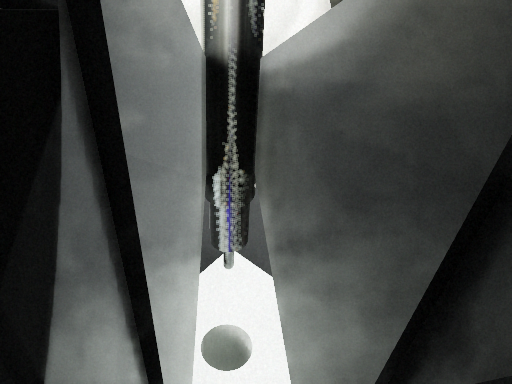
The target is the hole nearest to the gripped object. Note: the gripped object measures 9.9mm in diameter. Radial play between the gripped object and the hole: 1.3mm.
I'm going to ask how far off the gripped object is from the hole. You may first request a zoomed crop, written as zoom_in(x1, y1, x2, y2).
zoom_in(90, 114, 360, 384)
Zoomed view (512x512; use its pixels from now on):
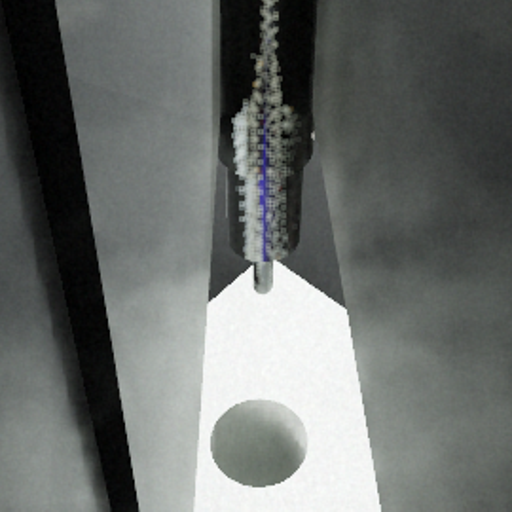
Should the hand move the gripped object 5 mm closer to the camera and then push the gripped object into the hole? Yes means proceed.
No. Swing the gripped object's tail end 4 degrees closer to the camera, pivoting on its leading end. Then make that move, and slide it straight in.
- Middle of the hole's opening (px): (259, 441)
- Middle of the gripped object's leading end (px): (262, 291)
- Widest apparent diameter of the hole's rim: 98 px
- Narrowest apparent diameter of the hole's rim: 88 px
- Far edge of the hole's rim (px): (260, 398)
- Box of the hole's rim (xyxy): [209, 398, 308, 487]
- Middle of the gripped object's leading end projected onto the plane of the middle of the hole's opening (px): (259, 404)
